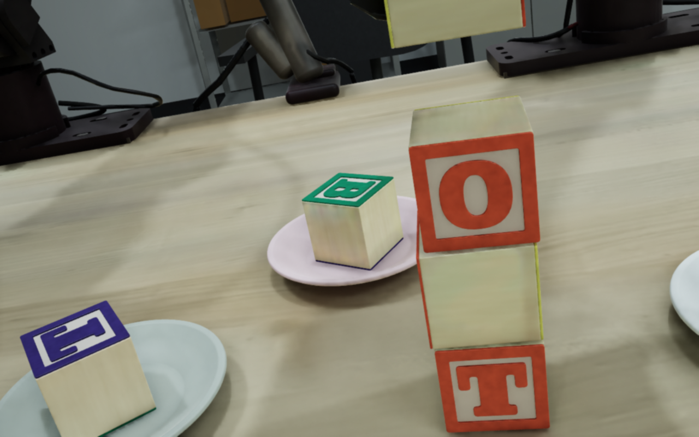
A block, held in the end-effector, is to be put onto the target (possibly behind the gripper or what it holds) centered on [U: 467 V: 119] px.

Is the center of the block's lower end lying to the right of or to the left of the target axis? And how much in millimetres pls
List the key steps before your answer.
Lower end at [456, 28], target at [467, 119]
Gap along the axis ≈ 22.2 mm
Pushed straight on, it lands at [466, 115]
Its miss has a component of 0.7 px to the left
Scale that way ≈ 3.99 px/mm
Offset = 0.7 / 3.99 = 0.2 mm
Answer: Left, 0.2 mm
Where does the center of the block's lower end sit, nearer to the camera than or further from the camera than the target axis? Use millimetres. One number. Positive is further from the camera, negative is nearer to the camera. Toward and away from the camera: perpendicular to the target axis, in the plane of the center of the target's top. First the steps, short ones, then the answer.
Lower end at [456, 28], target at [467, 119]
Gap along the axis ≈ 22.2 mm
Pushed straight on, it lands at [466, 115]
Its miss has a component of 3.9 px further from the camera
Scale that way ≈ 1.23 px/mm
Offset = 3.9 / 1.23 = 3.2 mm
Answer: 3.2
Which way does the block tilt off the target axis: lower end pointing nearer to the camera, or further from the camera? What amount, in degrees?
Nearer, 3°
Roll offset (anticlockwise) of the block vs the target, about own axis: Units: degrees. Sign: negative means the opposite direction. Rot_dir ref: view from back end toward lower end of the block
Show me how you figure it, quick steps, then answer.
Across its lower end, its midline runs from [395, 38] to [520, 18]
Matched to the target, that would run from [395, 38] to [520, 18]
So it's rolled about 0°
Answer: 0
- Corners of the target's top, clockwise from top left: [412, 109], [520, 94], [534, 132], [407, 148]
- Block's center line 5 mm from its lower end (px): [454, 7]
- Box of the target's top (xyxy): [407, 94, 534, 148]
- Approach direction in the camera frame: [0.18, 0.89, 0.42]
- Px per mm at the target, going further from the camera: 1.3
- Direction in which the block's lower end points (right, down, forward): [0.18, 0.91, 0.38]
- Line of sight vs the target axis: 72°
